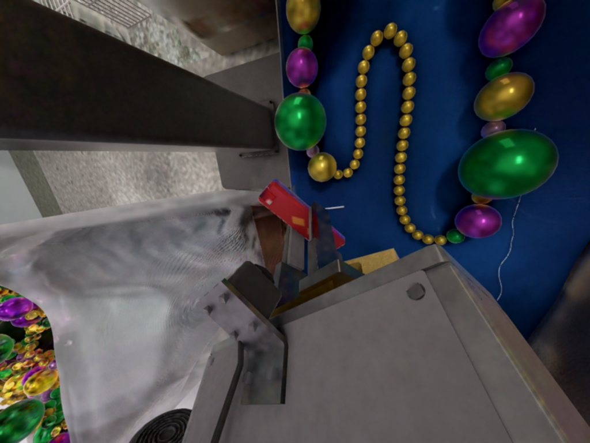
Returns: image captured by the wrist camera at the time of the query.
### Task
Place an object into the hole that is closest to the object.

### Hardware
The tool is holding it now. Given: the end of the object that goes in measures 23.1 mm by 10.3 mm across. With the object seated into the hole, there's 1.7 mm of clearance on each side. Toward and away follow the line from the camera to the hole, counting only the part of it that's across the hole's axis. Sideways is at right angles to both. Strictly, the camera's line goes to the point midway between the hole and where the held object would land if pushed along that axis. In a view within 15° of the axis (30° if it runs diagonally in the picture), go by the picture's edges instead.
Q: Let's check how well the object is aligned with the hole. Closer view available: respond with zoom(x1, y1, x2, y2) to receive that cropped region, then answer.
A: zoom(250, 160, 390, 300)
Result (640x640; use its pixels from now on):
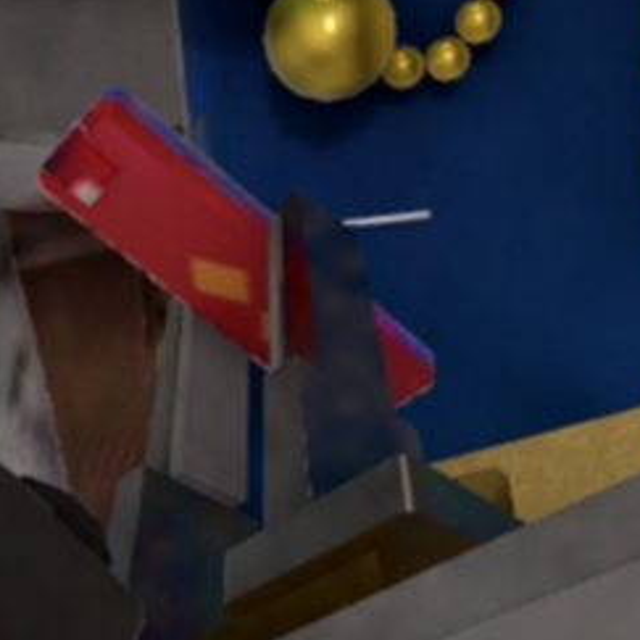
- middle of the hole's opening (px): (448, 509)
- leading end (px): (394, 398)
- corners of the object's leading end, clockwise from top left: (354, 408), (437, 355), (439, 387), (351, 441)
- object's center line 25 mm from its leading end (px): (302, 322)
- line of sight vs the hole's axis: 35 degrees
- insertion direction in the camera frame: [0.57, 0.59, 0.57]
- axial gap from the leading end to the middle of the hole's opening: 2.59 cm
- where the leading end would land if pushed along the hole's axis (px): (449, 461)
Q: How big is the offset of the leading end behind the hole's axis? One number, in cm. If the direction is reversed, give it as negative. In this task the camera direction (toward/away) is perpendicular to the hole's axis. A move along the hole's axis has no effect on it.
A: 0.86
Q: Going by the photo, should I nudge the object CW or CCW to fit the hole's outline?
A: Nudge it 3° CW.
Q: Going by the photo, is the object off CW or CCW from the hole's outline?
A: It's off 3° CCW.
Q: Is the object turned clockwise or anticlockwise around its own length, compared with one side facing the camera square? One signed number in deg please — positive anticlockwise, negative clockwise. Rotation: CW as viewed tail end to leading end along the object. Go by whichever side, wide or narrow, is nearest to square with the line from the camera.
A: -32
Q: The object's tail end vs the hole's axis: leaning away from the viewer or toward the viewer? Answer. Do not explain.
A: away
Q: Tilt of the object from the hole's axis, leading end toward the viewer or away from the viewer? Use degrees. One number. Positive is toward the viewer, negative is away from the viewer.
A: 18
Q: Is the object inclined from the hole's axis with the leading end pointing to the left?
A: no
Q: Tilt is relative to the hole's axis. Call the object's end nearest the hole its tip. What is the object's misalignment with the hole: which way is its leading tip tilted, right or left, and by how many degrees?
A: Right, 8 degrees
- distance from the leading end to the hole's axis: 1.09 cm
